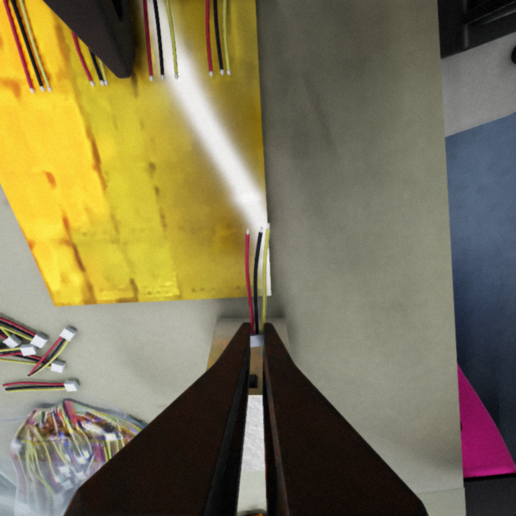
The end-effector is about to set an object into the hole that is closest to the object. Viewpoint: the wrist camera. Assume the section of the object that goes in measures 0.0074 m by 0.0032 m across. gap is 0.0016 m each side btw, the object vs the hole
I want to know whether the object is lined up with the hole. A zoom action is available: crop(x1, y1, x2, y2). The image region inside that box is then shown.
crop(170, 250, 340, 420)
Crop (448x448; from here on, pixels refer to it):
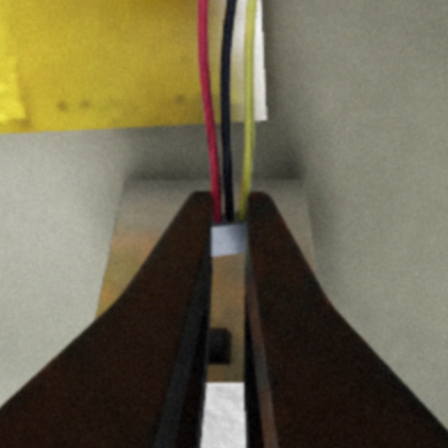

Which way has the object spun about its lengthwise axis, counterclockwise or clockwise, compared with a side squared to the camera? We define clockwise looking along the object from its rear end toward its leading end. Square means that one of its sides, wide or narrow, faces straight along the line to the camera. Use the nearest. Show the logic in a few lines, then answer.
Across its leading end, its midline runs from [209, 251] to [249, 246]
Square to the camera, that would run from [208, 249] to [249, 249]
So it's rolled about 10° counterclockwise
So: counterclockwise

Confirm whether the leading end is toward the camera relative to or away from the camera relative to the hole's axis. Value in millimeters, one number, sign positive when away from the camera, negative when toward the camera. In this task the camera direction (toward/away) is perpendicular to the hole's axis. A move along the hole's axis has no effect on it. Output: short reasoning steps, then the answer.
Leading end at [229, 249], hole at [193, 345]
Gap along the axis ≈ 19.9 mm
Pushed straight in, it lands at [230, 343]
Its miss has a component of 0.5 px away from the camera
Scale that way ≈ 5.0 px/mm
Offset = 0.5 / 5.0 = 0.1 mm
So: +0.1

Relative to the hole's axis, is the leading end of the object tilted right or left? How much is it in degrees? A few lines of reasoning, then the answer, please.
Leading end at [229, 249]
30 mm back along its center line: [231, 86]
If it were straight, that would be at [227, 76]
The difference has a component of 3.1 px right
At about 7.49 px/mm, that's 3.1 / 7.49 = 0.4 mm
Its rear end leans asin(0.4 / 30) = 1° that way, so its leading end points left
So: 1 deg left

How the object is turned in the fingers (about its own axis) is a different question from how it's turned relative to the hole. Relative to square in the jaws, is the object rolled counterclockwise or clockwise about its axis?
counterclockwise

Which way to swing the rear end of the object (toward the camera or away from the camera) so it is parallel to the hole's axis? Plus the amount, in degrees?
5 deg away

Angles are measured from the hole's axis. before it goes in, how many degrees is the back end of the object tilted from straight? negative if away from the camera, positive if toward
+5°

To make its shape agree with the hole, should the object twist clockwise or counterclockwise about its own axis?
clockwise

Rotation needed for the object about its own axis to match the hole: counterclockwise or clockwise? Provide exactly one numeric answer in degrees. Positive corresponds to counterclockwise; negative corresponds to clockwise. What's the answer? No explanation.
-10
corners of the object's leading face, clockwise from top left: [207, 244], [247, 240], [251, 253], [210, 258]
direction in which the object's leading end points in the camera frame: [-0.01, 0.87, 0.50]
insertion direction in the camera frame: [0.01, 0.90, 0.43]
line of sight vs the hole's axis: 42 deg
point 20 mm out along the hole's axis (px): [189, 250]
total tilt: 5 deg
